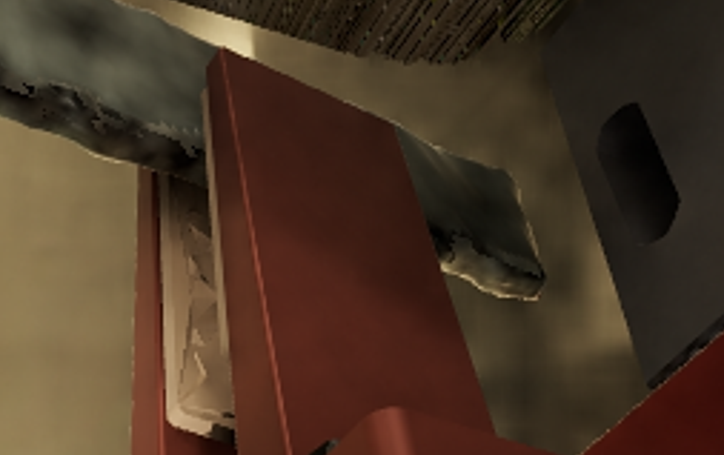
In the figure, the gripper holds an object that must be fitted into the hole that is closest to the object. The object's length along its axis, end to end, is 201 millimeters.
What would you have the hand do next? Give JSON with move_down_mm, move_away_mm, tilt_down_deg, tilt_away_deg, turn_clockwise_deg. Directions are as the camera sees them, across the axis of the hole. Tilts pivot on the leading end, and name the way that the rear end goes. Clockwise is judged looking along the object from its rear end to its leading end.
{"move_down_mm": -13.8, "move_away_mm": -13.2, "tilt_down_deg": 1, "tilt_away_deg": 5, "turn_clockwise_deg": 0}

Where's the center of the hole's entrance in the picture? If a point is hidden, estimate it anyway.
(635, 173)

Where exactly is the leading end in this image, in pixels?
(523, 240)

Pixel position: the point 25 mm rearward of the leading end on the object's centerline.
(374, 179)

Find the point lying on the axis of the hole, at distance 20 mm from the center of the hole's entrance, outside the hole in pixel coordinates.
(509, 115)

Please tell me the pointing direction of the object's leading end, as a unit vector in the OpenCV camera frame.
[0.78, 0.33, 0.53]

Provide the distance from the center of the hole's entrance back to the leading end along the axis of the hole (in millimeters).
3.0

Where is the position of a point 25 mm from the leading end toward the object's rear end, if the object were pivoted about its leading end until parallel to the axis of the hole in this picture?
(366, 177)

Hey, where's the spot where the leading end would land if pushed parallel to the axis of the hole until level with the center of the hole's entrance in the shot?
(541, 247)
